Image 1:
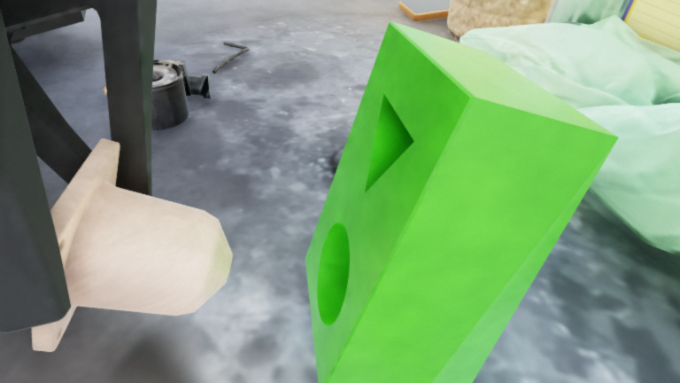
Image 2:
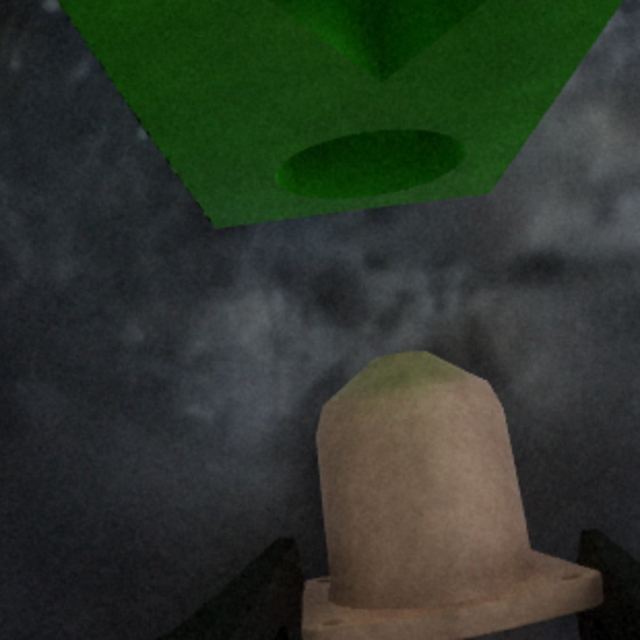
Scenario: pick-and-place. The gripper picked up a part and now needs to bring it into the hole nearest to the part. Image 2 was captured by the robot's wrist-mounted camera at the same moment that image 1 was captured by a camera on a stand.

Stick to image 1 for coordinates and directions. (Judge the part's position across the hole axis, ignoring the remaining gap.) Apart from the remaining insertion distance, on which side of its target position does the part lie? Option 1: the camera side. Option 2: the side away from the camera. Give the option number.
2

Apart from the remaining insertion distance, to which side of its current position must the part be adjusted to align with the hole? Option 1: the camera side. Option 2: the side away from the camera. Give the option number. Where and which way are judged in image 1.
1

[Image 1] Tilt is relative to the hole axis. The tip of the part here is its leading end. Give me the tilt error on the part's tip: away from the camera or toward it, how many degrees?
Away from the camera, 3°

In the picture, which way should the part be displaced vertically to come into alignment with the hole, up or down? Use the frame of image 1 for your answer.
Up

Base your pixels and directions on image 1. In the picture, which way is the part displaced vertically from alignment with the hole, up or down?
Down

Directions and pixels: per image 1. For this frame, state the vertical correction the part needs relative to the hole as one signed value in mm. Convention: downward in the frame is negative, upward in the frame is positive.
+2.2 mm

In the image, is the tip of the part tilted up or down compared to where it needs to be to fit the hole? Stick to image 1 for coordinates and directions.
down

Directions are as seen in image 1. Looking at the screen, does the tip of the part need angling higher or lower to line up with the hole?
Higher
